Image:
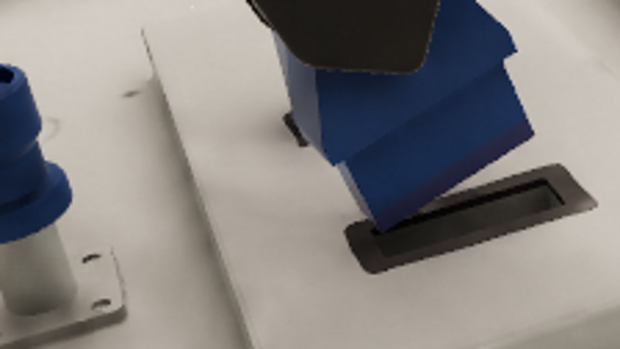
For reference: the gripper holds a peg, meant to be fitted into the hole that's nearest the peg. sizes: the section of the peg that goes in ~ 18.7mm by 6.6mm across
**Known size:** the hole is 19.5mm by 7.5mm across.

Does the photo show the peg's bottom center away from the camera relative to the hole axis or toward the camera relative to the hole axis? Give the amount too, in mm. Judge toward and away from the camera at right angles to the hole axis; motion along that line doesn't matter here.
Away, 2.7 mm

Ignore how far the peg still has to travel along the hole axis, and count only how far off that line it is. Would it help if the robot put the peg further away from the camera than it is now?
No

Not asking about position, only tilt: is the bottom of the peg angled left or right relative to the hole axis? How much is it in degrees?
Right, 12°

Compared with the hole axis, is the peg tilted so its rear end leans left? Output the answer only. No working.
Yes

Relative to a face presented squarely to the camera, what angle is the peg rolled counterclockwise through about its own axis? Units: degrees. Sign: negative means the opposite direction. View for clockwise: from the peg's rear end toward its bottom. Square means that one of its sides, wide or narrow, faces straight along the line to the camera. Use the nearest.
+12

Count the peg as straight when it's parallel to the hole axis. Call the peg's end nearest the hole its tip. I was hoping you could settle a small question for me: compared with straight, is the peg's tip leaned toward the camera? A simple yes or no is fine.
No

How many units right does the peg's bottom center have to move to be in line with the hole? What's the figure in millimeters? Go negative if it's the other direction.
+1.0

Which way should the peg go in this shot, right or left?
It should go right.

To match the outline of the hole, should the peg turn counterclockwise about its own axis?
No

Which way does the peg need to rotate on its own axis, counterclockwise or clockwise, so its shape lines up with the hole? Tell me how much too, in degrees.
Clockwise, 8°
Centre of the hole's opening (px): (467, 217)
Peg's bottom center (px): (447, 173)
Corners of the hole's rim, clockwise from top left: (368, 230), (545, 176), (568, 204), (384, 260)
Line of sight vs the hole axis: 64°
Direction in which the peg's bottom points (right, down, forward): [0.38, 0.71, 0.59]
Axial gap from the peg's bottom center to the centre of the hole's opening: 4.0 mm
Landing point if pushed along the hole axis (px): (454, 208)
